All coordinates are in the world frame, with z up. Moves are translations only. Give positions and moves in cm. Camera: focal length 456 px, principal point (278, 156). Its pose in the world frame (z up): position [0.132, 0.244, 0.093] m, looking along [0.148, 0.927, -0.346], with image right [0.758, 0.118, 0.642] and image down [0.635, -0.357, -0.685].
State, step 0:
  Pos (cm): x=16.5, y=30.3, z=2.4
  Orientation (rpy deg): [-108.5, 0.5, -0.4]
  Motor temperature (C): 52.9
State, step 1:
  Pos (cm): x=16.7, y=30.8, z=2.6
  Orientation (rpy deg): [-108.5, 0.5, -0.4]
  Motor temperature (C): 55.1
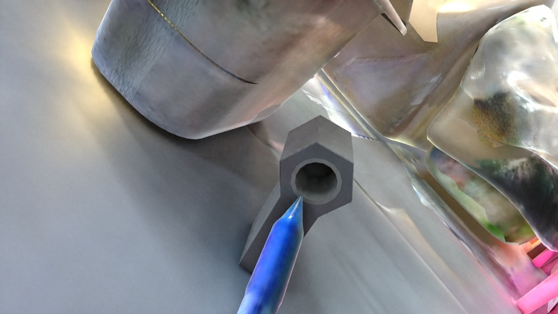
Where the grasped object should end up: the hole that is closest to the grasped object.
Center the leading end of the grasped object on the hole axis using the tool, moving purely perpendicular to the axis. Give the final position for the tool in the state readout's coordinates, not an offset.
x=16.7, y=30.8, z=3.3
